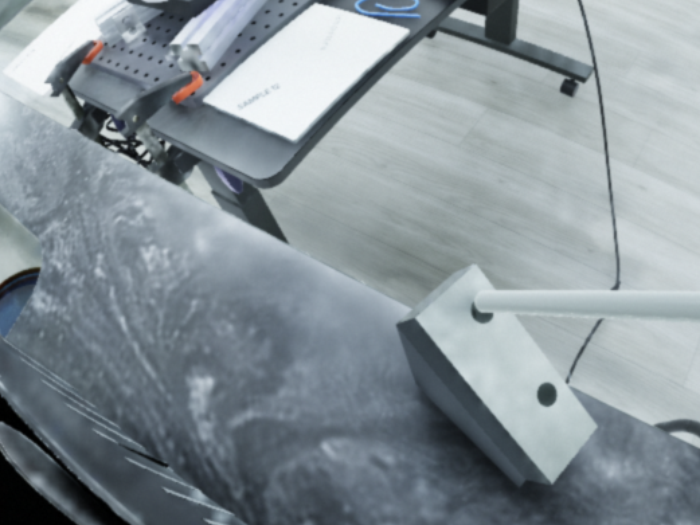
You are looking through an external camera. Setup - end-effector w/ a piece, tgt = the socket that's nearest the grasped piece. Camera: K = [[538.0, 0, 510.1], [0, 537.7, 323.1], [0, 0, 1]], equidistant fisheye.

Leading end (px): (483, 301)
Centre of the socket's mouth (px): (482, 310)
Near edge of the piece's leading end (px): (474, 304)
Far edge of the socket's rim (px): (493, 307)
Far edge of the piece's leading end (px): (491, 298)
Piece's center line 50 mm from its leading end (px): (589, 304)
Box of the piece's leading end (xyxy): [474, 290, 492, 312]
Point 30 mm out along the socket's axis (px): (528, 297)
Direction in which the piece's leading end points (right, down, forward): [-0.64, -0.05, 0.77]
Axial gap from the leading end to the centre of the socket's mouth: 4.7 mm
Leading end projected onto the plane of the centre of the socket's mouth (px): (477, 303)

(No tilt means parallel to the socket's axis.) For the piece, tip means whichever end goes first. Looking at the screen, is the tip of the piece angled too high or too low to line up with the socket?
Too high

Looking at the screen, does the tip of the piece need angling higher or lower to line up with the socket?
Lower

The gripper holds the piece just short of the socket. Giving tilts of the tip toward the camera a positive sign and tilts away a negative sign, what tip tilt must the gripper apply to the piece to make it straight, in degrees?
-5°

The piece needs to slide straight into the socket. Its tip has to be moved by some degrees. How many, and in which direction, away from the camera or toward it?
5 degrees, away from the camera.

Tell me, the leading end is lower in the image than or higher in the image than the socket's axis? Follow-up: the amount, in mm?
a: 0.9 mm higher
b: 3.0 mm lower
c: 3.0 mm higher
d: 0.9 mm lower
c

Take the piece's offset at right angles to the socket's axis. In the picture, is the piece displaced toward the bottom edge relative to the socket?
No
